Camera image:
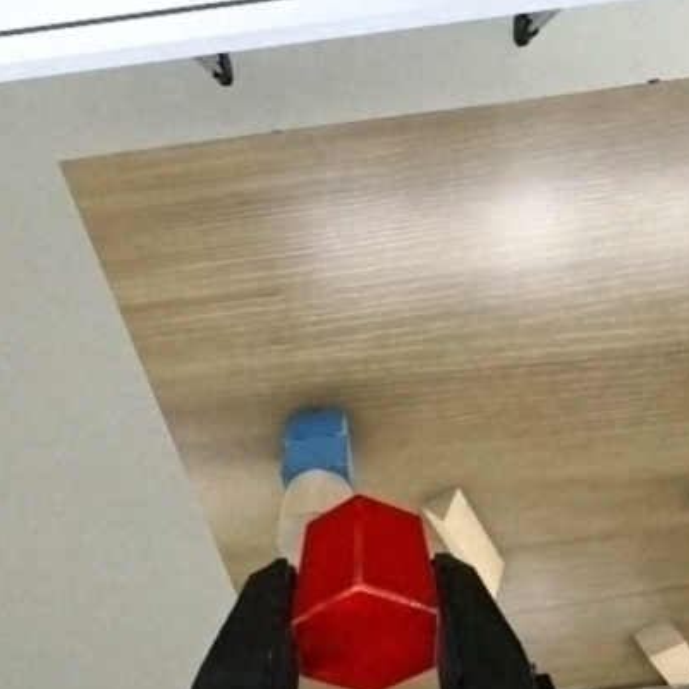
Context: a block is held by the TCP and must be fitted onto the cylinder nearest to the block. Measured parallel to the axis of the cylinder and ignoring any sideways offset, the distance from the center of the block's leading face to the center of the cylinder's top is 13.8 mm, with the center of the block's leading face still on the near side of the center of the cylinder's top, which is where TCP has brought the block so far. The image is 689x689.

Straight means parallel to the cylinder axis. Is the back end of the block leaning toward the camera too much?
Yes
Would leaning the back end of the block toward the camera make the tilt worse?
Yes
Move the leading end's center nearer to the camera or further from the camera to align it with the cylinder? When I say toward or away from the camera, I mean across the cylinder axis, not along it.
further
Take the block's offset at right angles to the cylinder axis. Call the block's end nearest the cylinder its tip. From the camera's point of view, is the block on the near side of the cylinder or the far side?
The near side.
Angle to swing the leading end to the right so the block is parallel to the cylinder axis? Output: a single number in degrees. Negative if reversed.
-1
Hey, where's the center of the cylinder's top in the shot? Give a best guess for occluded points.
(314, 542)
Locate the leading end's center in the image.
(365, 544)
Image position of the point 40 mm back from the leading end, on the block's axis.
(366, 646)
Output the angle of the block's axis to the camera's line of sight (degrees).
40°
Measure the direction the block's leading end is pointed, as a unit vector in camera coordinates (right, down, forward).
[-0.04, -0.46, 0.89]
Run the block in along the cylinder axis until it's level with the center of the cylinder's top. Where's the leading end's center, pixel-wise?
(364, 518)
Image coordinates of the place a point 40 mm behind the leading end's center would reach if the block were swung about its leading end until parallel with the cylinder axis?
(367, 651)
